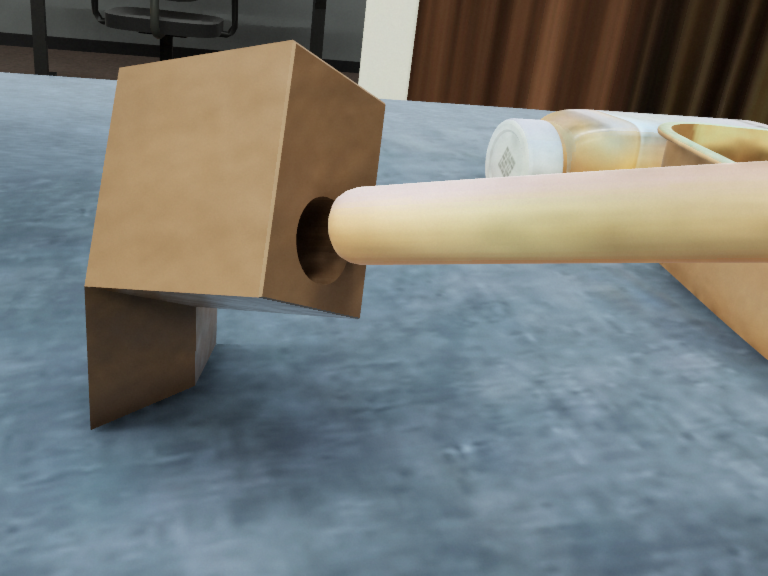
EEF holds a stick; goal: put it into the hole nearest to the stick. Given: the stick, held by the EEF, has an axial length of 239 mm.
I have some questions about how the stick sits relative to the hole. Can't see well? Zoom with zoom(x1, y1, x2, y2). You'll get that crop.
zoom(240, 70, 570, 400)
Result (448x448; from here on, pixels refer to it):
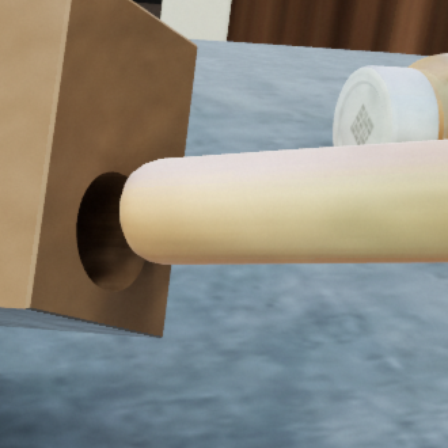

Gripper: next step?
Shift the stick 2.8 mm toward the bottom of the picture and 3.6 mm toward the viewer. Then slide it straight in.

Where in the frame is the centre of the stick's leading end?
(137, 212)

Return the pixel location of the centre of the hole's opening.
(114, 232)

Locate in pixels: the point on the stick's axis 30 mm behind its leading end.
(326, 207)

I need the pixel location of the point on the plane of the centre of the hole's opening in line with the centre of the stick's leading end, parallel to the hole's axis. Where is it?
(129, 212)

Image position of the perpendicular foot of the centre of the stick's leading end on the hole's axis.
(123, 232)
